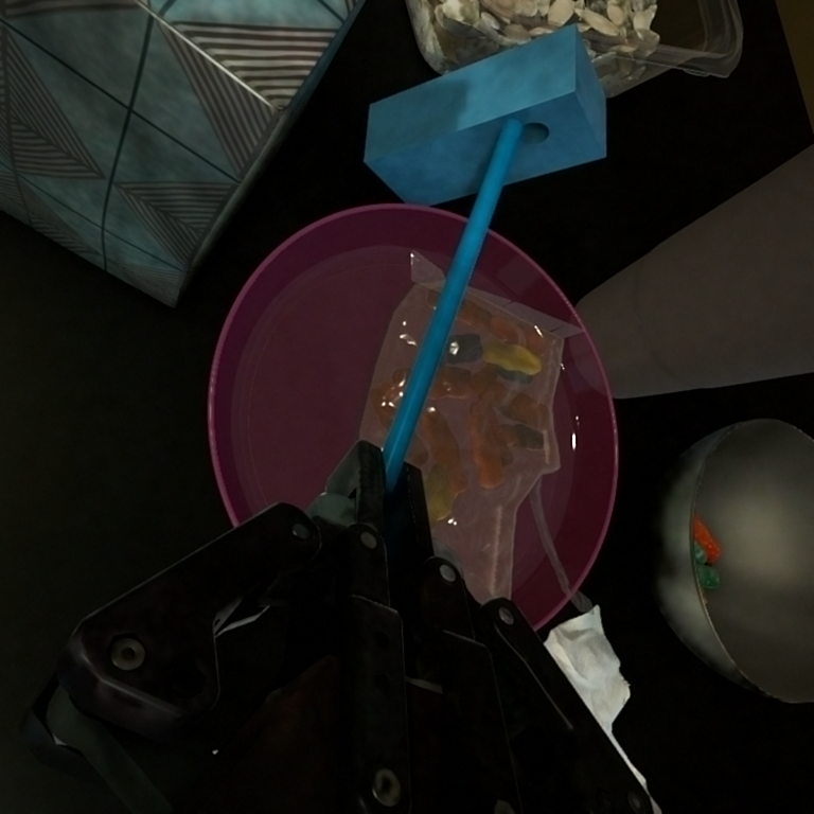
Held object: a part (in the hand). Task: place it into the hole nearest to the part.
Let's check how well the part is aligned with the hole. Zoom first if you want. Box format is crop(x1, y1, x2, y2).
crop(440, 80, 600, 240)
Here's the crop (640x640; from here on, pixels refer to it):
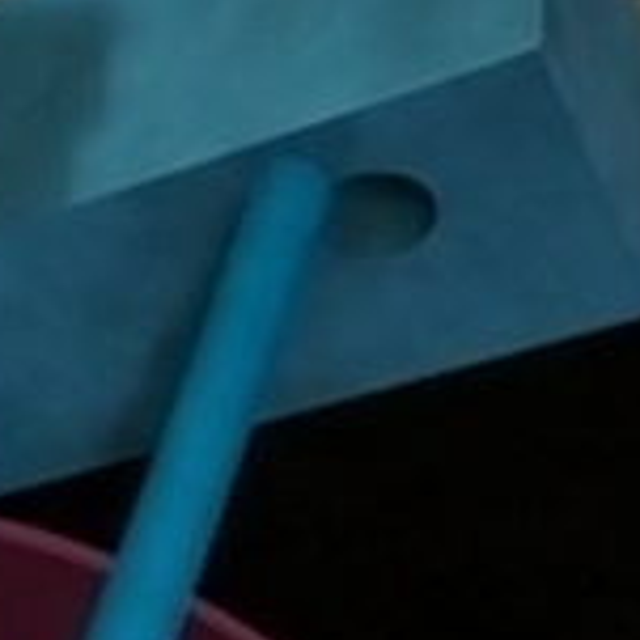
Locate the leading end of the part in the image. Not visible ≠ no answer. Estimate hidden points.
(298, 183)
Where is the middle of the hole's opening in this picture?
(372, 216)
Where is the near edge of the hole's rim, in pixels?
(374, 171)
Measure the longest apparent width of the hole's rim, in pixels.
130
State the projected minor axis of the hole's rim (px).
86
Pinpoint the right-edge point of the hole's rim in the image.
(437, 213)
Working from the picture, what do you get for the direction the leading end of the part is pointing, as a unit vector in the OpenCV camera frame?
[0.33, -0.89, 0.31]
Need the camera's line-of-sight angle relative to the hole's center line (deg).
52
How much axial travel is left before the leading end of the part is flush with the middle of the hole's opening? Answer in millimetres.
3.1 mm
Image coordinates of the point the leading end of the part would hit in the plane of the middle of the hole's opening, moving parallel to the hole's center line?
(299, 154)
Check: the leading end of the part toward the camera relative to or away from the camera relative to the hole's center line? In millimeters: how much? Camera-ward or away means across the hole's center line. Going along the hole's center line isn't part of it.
8.8 mm toward
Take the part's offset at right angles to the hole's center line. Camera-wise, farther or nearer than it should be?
Nearer
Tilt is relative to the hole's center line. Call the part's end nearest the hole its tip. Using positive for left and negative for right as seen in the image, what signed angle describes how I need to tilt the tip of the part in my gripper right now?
14°
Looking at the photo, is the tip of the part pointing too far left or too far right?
It's pointing too far right.
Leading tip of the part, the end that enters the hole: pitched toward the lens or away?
Away
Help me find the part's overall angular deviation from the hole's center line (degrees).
16
